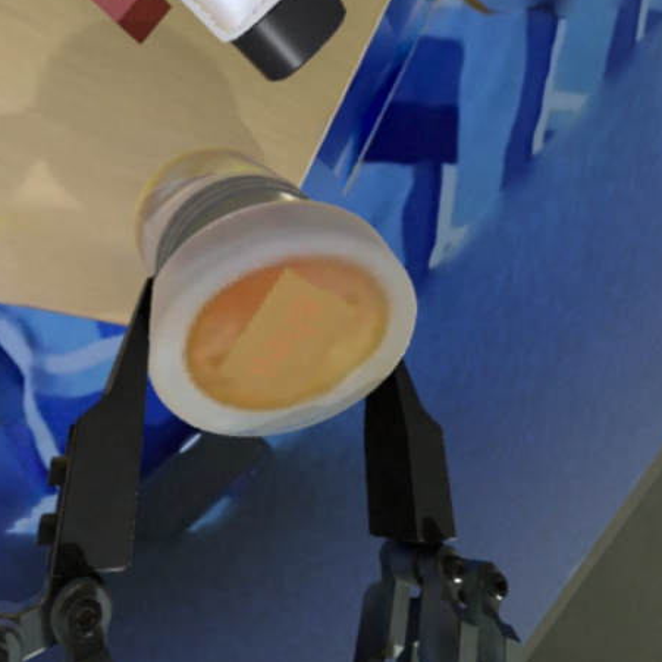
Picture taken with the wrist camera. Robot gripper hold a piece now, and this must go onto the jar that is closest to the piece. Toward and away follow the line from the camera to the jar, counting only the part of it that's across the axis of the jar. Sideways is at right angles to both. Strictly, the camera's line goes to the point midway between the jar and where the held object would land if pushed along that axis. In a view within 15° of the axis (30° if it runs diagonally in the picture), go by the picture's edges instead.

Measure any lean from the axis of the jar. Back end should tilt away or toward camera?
toward
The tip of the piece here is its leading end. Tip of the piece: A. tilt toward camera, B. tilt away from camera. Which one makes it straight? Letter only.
B
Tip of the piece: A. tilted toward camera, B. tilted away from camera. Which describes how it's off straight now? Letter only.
A
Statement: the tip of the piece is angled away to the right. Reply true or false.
true
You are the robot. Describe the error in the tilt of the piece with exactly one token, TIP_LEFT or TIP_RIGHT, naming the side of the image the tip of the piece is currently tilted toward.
TIP_RIGHT
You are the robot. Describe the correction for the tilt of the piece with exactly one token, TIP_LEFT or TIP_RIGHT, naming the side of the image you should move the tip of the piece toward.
TIP_LEFT
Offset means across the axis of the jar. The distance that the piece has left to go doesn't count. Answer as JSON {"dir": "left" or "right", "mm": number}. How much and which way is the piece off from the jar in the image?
{"dir": "left", "mm": 1.7}
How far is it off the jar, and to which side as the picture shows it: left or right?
1.7 mm to the left
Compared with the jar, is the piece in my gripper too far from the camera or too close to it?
It's too close to the camera.
